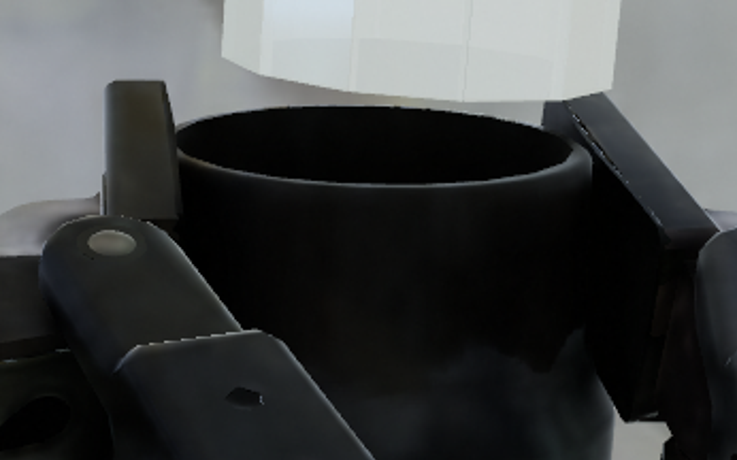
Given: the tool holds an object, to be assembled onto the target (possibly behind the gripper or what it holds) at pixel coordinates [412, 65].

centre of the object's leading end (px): [367, 139]
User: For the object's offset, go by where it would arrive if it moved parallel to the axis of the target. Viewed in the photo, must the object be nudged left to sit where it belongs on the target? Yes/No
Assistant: No
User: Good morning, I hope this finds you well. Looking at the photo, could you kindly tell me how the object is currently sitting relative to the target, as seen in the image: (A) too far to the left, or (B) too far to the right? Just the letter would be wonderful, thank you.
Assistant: A
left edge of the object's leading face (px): [156, 132]
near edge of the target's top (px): [412, 99]
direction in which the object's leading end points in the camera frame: [-0.01, -0.99, -0.14]
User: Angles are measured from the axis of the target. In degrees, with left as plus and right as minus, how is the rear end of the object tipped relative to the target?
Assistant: -3°
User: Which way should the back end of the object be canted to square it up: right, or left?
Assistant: It should be canted left.
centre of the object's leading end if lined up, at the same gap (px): [406, 141]
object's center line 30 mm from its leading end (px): [363, 400]
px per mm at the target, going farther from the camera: 1.4
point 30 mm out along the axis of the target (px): [391, 329]
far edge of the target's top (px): [412, 38]
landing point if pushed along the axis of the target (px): [373, 62]
